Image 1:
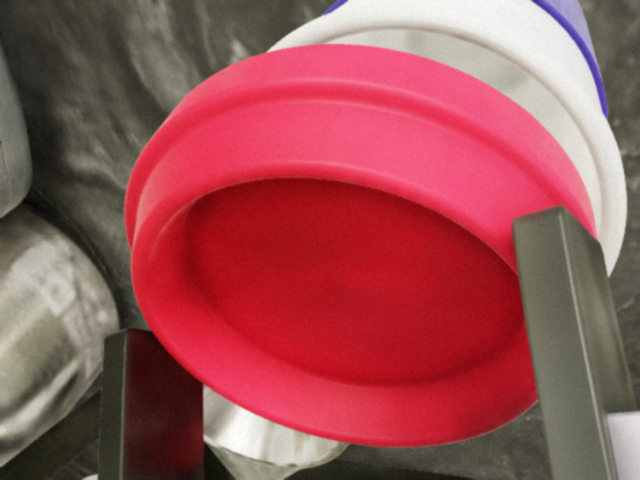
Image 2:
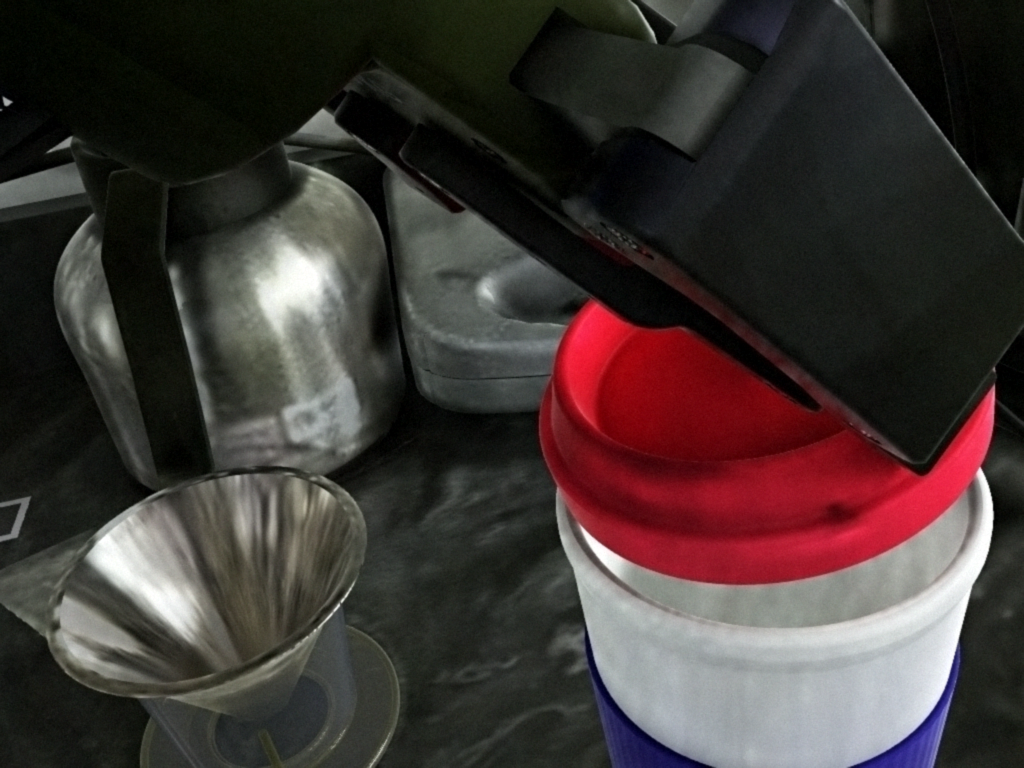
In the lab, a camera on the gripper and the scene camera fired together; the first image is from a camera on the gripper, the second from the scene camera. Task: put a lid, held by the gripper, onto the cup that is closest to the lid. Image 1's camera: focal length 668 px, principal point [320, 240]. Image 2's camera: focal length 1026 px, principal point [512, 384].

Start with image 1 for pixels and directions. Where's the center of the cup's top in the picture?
[400, 219]
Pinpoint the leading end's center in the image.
[358, 246]
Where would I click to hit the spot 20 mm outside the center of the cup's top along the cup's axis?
[378, 273]
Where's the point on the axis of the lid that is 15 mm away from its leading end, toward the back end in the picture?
[343, 301]
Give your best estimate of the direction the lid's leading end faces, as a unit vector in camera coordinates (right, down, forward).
[0.23, -0.69, 0.69]
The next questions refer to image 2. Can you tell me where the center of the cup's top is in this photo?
[763, 480]
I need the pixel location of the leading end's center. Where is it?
[759, 415]
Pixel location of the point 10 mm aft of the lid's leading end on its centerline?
[751, 380]
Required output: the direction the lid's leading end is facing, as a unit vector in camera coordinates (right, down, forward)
[0.30, 0.75, 0.59]
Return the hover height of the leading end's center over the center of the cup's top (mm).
12.8
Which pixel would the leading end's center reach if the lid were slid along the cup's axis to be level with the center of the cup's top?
[759, 462]
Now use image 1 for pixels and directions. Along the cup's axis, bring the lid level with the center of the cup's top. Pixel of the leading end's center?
[373, 214]
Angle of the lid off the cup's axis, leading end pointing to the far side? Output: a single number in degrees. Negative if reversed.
-8
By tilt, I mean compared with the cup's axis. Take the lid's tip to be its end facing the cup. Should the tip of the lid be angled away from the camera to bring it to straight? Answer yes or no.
yes
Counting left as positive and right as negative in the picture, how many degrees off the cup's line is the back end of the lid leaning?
-7°
